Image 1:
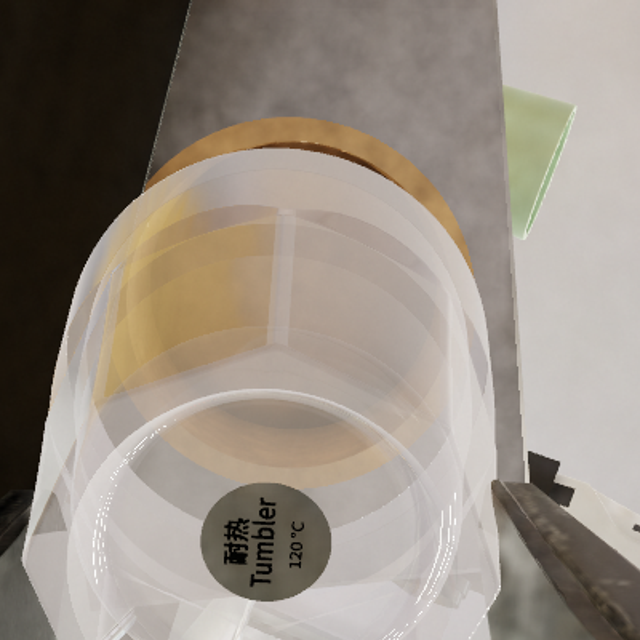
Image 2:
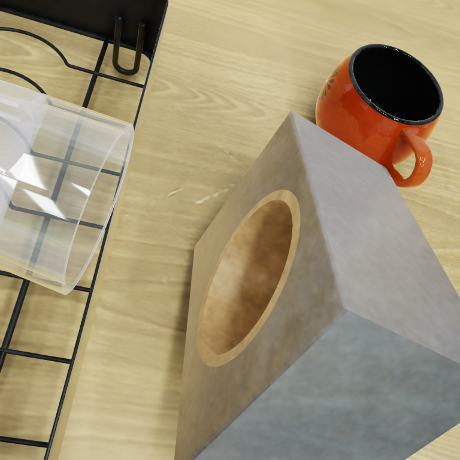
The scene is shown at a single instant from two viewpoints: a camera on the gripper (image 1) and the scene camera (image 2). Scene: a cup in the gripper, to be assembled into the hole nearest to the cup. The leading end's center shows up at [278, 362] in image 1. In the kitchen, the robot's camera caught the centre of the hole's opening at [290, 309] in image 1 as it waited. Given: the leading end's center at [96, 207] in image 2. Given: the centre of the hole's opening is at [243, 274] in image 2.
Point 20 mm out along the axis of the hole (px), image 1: [288, 323]
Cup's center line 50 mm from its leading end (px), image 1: [270, 487]
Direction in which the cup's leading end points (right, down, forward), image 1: [-0.02, -0.36, 0.93]
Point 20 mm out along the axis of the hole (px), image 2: [198, 253]
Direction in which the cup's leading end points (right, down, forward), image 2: [0.85, 0.34, 0.40]
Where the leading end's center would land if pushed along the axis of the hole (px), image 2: [242, 276]
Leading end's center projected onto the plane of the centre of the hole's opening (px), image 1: [286, 312]

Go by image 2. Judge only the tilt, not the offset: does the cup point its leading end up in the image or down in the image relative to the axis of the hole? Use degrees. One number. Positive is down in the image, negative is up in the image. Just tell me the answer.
-5

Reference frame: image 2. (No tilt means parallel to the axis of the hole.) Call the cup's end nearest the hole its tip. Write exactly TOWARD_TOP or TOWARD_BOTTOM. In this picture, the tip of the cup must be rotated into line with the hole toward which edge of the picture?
TOWARD_BOTTOM

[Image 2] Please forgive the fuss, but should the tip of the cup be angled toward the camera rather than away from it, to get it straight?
Yes

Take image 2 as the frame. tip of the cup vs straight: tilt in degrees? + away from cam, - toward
+6°

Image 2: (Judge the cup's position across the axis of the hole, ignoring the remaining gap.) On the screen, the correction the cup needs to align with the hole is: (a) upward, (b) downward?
(a) upward

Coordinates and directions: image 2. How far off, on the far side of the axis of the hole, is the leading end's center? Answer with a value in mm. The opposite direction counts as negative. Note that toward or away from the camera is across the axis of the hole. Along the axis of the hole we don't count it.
+0.1
